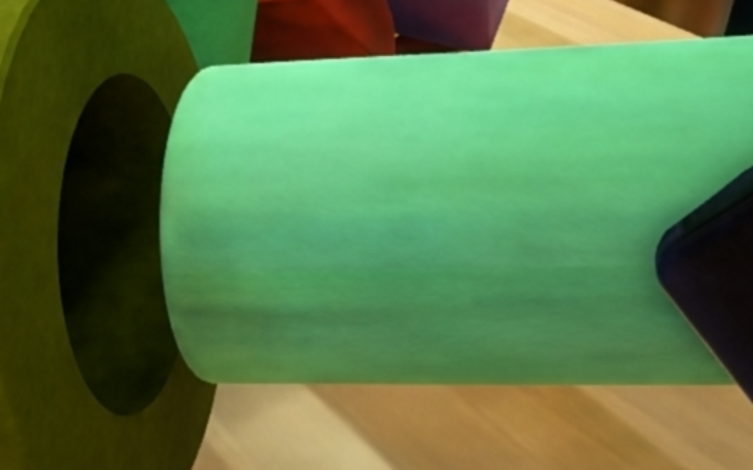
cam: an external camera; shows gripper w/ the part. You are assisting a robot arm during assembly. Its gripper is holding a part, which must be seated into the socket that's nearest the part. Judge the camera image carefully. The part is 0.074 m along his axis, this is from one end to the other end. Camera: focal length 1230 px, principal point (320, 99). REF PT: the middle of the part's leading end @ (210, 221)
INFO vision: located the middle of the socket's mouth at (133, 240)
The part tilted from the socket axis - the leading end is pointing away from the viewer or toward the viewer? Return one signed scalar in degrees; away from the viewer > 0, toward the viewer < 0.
-1.9

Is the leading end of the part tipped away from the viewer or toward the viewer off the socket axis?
Toward

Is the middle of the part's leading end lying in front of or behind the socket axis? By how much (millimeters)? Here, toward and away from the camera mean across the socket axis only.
Behind, 2.5 mm

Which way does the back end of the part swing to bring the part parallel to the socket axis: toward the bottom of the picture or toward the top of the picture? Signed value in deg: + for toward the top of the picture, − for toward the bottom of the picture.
1.2

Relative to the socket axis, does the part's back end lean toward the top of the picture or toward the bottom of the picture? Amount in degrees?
Down, 1.2°

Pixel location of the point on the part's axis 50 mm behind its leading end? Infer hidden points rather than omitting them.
(646, 208)

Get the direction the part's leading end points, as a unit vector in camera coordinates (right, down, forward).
[-0.97, 0.05, 0.22]

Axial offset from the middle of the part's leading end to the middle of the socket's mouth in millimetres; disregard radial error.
8.7 mm

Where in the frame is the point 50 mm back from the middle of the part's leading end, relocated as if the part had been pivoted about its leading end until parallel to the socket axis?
(645, 199)

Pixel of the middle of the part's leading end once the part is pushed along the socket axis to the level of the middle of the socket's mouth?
(141, 225)

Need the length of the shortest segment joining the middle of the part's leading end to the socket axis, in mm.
3.0 mm
